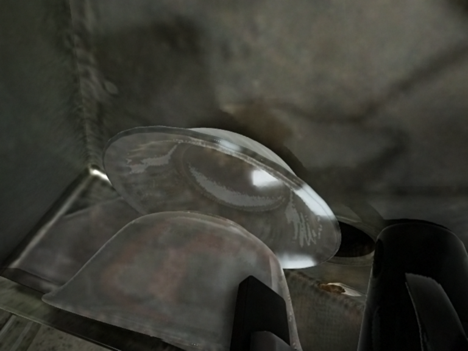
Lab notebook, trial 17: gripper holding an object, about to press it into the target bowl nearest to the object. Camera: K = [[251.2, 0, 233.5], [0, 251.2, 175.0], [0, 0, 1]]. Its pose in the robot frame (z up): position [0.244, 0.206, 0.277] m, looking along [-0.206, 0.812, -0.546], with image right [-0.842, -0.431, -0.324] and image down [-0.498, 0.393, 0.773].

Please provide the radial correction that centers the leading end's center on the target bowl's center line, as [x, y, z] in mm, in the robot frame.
[-1.9, 11.5, 0.0]
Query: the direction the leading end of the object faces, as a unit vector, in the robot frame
[0.12, 0.01, -0.99]
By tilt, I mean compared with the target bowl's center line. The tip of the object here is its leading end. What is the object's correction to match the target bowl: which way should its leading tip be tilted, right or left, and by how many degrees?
Right, 7 degrees
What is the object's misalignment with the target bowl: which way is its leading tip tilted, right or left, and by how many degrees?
Left, 7 degrees
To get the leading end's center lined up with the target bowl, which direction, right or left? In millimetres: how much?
left, 1 mm
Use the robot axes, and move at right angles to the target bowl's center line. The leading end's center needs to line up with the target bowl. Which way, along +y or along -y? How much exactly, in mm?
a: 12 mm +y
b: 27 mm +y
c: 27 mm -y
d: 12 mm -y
a
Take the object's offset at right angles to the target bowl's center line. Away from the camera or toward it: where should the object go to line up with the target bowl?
Away from it
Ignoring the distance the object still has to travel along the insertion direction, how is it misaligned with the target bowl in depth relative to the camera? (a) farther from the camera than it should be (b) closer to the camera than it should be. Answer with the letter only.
b
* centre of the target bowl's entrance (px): [213, 218]
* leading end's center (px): [210, 229]
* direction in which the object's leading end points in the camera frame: [0.22, -0.82, 0.53]
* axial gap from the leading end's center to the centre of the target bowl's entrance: 13 mm
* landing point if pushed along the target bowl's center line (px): [216, 213]
